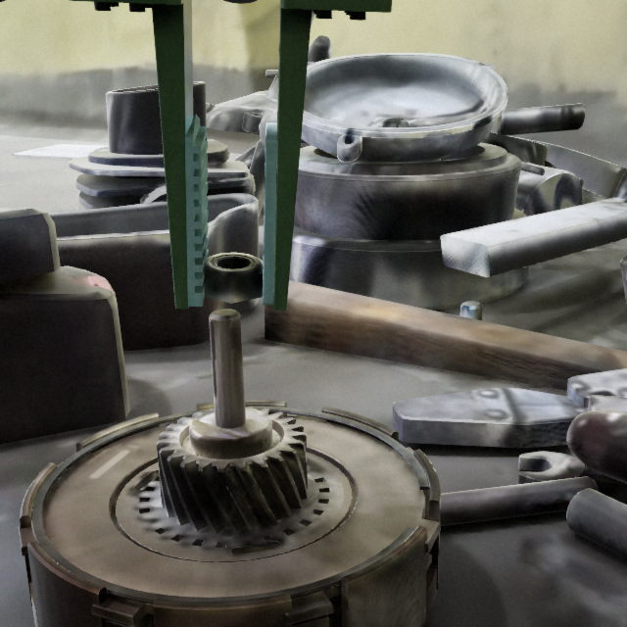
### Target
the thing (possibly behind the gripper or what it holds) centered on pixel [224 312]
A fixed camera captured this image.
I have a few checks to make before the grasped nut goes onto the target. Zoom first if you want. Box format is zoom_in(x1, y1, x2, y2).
zoom_in(190, 230, 290, 330)
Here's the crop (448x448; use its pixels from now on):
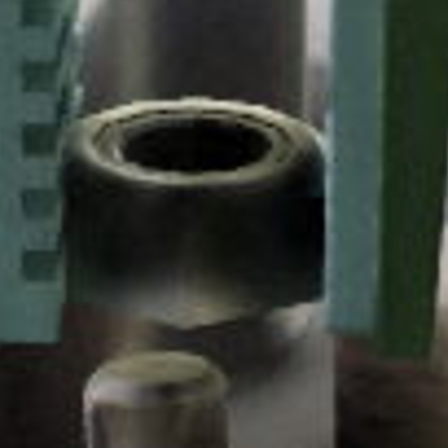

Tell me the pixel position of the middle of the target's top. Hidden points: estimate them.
[155, 368]

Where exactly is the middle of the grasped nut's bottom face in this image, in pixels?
[192, 267]

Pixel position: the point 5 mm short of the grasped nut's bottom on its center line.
[192, 194]

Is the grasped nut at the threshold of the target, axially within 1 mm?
No

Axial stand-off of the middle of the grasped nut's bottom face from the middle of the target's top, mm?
6.9 mm

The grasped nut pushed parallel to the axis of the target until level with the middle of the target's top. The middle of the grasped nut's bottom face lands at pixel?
[197, 371]

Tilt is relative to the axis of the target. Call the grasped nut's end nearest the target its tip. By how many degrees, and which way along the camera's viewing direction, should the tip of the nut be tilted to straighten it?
7° toward the camera

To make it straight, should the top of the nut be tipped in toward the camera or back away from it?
It should be tipped 7 degrees back away from the camera.

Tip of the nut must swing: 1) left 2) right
2

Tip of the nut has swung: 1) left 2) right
1

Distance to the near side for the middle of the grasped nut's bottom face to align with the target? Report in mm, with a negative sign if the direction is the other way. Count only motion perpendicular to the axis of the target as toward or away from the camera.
-1.2

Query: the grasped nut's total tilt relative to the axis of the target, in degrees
7
